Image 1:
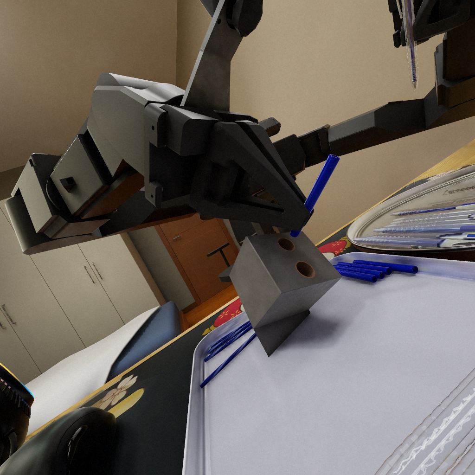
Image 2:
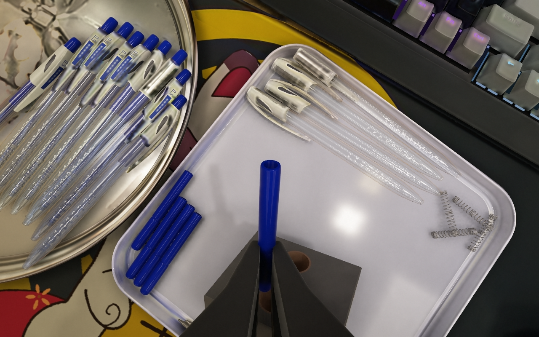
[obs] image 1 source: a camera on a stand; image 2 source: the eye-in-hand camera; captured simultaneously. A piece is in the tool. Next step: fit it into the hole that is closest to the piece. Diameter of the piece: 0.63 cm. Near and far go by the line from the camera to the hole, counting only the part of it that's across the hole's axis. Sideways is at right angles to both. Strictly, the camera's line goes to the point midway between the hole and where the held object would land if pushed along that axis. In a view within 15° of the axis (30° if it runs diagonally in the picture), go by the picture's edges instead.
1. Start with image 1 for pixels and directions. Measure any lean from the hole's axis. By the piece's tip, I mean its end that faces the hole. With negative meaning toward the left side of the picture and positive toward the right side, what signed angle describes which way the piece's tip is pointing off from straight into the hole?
+4°

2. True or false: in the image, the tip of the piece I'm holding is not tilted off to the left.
True

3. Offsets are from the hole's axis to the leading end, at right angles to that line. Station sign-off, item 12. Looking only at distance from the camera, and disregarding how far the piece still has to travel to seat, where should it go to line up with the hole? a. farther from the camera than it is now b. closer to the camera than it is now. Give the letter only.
b

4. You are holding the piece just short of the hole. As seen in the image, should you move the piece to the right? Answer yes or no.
No

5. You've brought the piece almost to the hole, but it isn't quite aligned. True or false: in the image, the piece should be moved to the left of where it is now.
True

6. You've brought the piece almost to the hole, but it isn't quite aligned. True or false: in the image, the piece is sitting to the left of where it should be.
False
